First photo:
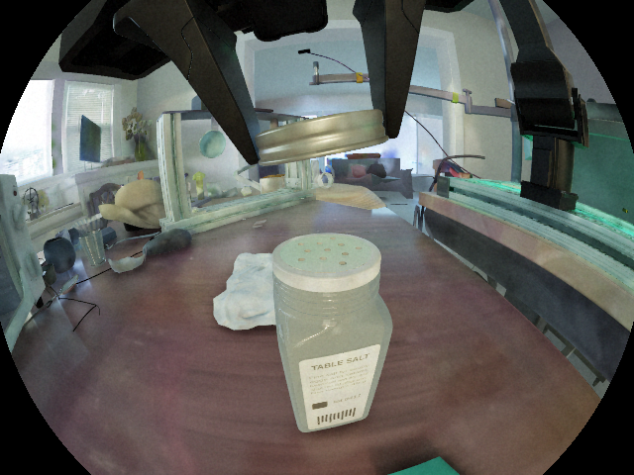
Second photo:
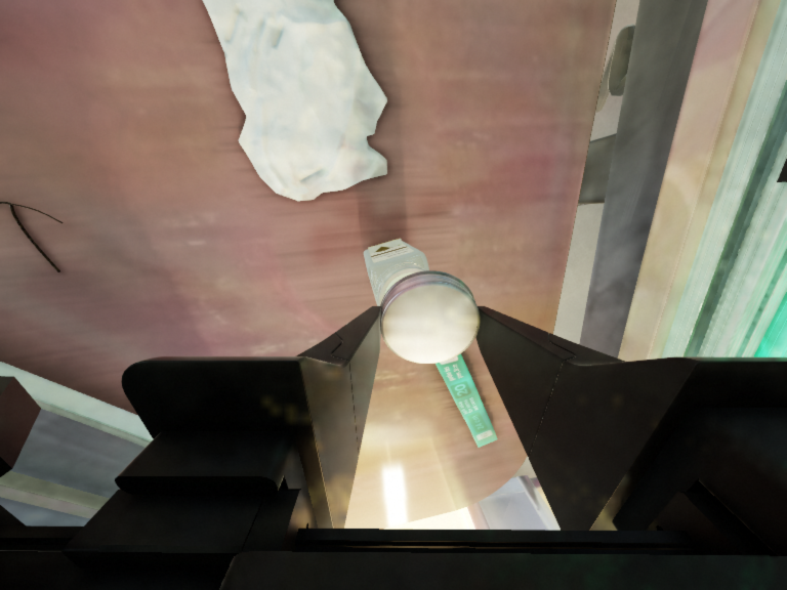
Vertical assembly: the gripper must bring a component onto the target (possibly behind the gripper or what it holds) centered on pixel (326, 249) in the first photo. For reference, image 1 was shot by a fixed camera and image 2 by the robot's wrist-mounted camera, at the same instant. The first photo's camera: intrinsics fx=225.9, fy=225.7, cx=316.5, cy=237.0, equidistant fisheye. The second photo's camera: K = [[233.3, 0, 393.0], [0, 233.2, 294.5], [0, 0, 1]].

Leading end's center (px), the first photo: (323, 149)
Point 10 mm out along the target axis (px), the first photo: (326, 222)
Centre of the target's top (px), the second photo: (410, 298)
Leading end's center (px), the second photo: (427, 314)
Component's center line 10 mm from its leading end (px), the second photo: (429, 326)
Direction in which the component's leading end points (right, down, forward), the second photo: [0.02, -0.46, 0.89]
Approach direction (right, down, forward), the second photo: [-0.16, -0.33, 0.93]
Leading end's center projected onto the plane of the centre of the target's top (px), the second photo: (410, 290)
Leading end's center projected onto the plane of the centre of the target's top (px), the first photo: (325, 244)
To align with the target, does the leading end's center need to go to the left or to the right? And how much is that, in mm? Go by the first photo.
0.3 mm right
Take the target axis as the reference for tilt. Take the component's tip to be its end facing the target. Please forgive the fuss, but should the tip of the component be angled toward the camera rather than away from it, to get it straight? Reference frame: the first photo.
Yes
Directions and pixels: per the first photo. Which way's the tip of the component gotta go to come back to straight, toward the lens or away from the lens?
Toward
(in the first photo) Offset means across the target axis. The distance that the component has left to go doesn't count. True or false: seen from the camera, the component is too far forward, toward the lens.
False
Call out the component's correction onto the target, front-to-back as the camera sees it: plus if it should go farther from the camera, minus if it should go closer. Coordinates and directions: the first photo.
-5.0 mm
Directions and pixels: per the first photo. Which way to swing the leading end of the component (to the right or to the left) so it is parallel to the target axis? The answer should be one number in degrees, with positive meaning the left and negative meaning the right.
+10
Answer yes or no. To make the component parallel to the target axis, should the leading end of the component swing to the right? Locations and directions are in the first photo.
No
